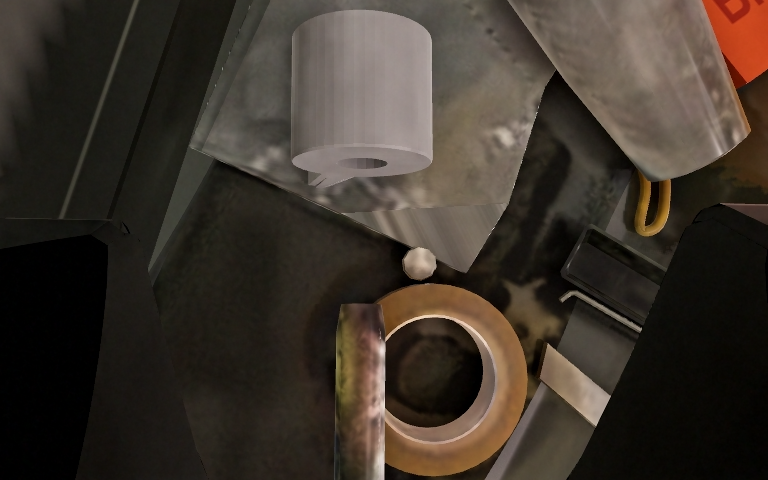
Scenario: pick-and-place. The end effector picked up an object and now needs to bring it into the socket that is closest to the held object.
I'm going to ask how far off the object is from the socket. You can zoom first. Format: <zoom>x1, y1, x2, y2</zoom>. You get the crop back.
<zoom>100, 30, 540, 470</zoom>
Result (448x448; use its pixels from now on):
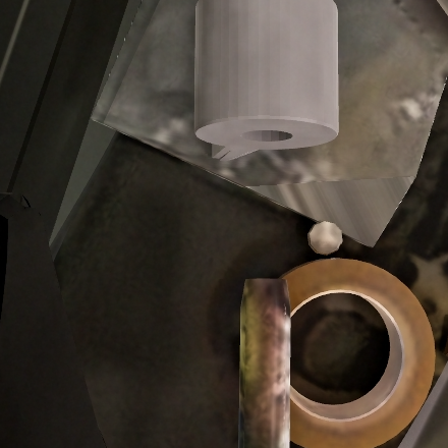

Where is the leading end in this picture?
(266, 279)

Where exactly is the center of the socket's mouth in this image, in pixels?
(266, 136)

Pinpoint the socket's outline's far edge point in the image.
(266, 141)

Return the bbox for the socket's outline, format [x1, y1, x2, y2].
[240, 130, 292, 141]

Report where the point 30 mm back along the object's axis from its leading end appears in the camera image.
(264, 423)

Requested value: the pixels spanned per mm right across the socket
4.4

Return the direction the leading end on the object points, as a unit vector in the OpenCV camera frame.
[0.01, -0.99, 0.17]

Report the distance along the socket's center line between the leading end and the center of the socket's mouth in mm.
32.3 mm

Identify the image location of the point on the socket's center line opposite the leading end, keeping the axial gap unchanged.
(266, 279)

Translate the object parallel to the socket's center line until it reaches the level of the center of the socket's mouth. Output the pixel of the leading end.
(266, 133)

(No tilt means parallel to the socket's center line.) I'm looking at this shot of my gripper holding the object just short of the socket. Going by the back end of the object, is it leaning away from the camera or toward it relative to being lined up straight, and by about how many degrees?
Toward the camera, 5°

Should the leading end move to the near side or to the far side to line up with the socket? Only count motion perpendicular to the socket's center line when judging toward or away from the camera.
far side

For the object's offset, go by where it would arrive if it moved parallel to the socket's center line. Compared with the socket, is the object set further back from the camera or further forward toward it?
Further forward

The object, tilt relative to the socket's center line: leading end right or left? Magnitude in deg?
right, 1°
